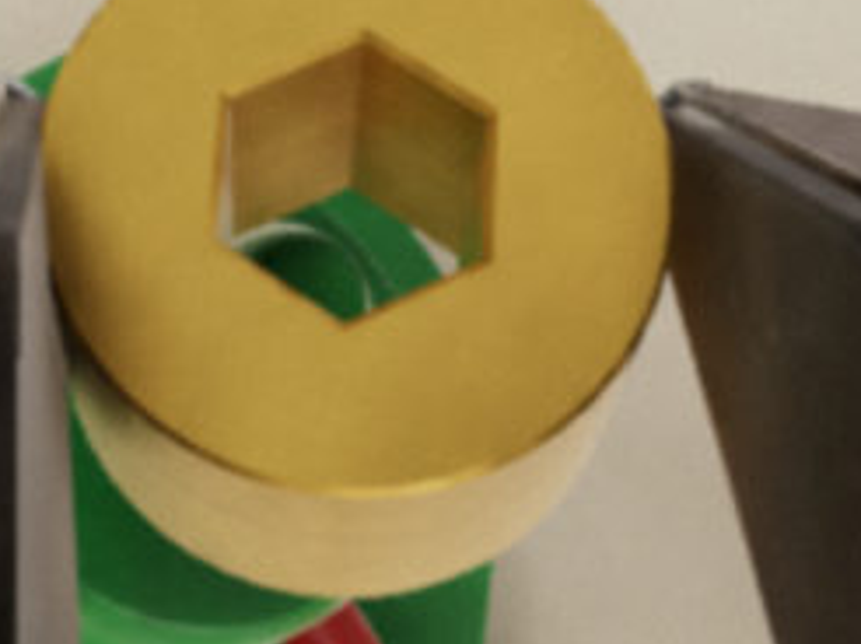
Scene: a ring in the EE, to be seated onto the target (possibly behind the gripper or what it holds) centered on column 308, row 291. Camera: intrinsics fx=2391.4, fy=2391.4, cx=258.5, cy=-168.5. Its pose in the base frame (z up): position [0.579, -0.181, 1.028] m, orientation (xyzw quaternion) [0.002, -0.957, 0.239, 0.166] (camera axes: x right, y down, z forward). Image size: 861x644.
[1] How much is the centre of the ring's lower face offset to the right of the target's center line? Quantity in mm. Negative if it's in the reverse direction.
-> 0
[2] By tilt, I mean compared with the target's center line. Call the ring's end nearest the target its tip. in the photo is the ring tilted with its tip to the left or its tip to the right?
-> right
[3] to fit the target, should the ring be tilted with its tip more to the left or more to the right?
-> left
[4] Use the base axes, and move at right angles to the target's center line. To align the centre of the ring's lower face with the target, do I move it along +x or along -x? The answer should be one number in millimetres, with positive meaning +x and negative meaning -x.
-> -1
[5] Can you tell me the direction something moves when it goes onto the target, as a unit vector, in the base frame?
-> [0.00, 0.00, -1.00]
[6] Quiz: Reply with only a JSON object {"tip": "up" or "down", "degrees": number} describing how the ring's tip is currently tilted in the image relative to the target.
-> {"tip": "down", "degrees": 2}
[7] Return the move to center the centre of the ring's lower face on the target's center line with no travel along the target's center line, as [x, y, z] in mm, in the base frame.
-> [-0.6, -2.7, 0.0]
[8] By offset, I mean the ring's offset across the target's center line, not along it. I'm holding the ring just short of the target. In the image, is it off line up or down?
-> down
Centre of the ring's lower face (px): (340, 313)
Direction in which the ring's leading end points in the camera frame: [0.00, 0.51, 0.86]
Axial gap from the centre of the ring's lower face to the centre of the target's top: 5 mm
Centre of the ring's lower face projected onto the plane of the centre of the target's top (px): (301, 345)
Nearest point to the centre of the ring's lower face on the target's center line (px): (347, 257)
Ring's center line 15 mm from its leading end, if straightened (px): (467, 208)
